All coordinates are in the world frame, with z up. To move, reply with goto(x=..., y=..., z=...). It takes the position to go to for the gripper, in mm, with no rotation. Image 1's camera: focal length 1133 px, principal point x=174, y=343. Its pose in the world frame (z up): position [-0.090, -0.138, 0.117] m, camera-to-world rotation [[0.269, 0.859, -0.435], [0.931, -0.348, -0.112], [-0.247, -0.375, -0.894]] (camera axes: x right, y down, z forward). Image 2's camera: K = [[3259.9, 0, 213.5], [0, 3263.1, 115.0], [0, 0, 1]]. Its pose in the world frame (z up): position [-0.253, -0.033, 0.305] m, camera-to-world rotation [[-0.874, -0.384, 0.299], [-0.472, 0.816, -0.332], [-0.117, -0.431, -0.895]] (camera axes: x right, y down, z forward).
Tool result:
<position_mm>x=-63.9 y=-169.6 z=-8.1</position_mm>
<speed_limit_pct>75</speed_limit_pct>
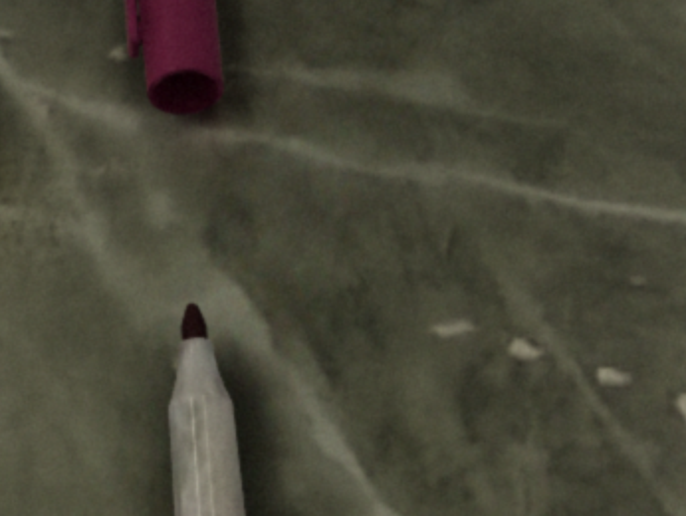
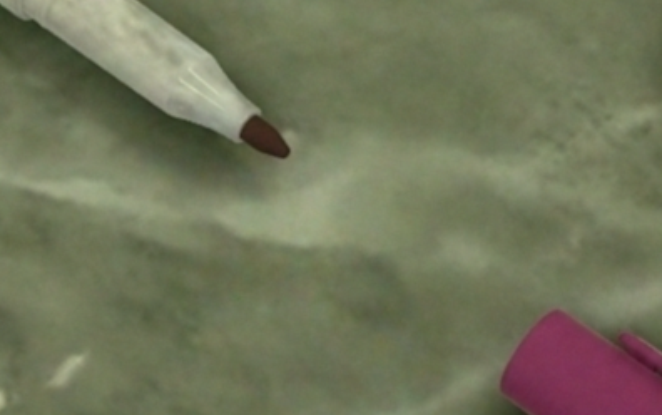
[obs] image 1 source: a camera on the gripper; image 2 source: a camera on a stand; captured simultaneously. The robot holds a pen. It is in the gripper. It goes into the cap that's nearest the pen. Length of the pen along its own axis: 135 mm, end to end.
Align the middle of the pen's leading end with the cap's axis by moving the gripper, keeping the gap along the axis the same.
goto(x=-63.6, y=-168.2, z=-10.1)
